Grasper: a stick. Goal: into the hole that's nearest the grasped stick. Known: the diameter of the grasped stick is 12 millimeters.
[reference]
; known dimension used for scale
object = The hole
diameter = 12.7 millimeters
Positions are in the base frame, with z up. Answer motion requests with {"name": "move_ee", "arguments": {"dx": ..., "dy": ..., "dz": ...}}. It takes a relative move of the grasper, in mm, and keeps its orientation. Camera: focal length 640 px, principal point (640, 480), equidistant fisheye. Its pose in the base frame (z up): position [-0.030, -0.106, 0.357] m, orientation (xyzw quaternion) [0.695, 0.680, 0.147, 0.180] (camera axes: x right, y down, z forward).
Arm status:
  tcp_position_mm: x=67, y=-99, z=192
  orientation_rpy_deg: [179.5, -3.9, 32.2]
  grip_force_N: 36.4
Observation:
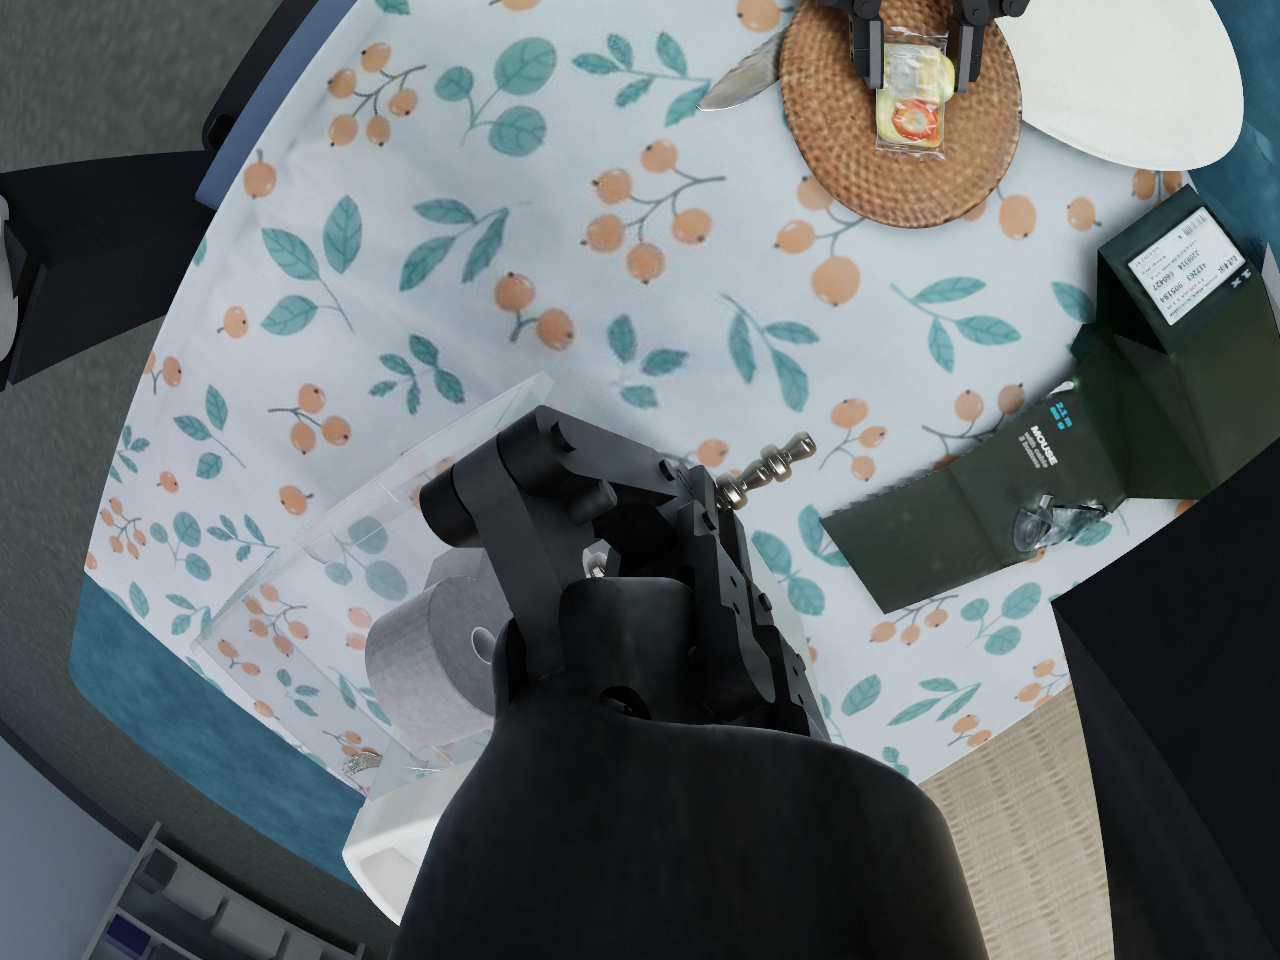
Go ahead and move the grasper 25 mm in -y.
{"name": "move_ee", "arguments": {"dx": 0, "dy": -25, "dz": 0}}
